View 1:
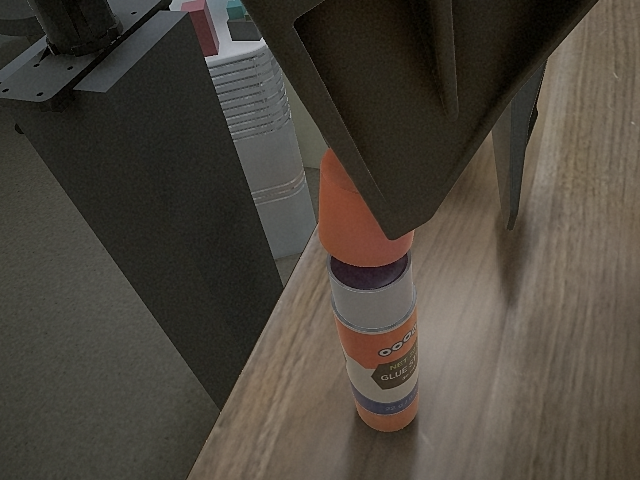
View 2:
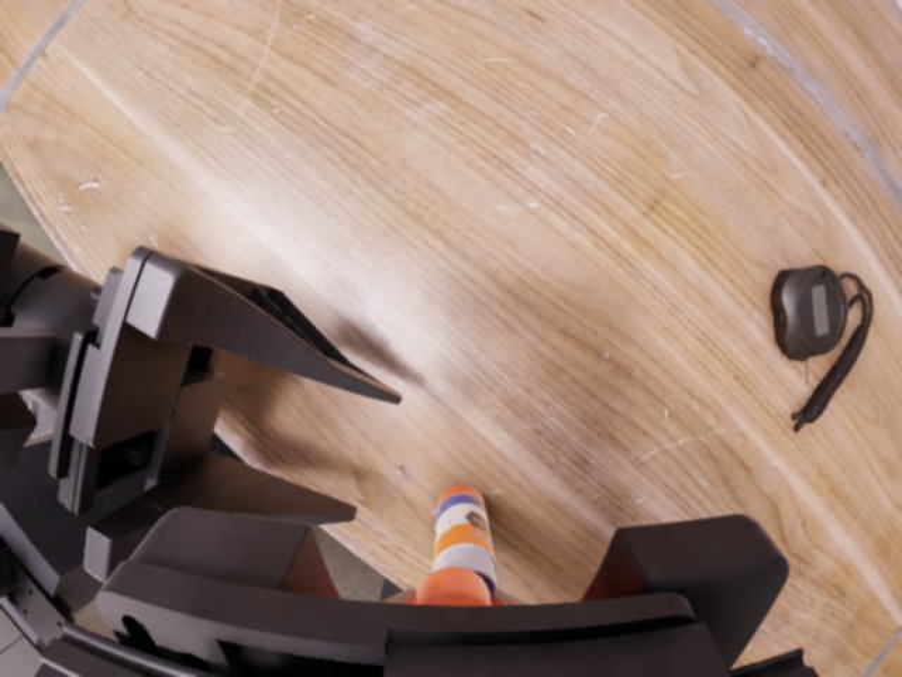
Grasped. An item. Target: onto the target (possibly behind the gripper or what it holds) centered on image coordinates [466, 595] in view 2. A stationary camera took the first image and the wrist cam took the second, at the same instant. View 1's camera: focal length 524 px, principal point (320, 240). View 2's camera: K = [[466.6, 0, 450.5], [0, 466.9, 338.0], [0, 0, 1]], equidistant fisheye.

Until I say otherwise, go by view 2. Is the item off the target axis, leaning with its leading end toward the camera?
no
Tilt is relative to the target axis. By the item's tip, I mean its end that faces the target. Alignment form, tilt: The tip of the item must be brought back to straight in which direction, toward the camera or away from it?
The tip must be brought back 10° toward the camera.
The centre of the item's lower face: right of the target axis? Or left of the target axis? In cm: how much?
left, 0.50 cm
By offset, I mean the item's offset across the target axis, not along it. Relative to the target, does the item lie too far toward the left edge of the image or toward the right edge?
It lies too far toward the left edge.
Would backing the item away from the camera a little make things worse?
No
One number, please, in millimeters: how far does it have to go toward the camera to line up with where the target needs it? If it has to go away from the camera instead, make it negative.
-1.8 mm
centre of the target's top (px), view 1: (368, 257)
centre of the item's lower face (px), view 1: (365, 232)
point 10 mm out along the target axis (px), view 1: (365, 234)
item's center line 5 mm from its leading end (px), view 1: (366, 219)
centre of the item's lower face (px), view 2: (453, 599)
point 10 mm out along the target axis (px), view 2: (467, 609)
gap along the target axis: 0.50 cm
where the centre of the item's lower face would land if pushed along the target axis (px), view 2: (453, 592)
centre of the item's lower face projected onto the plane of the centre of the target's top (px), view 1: (366, 243)
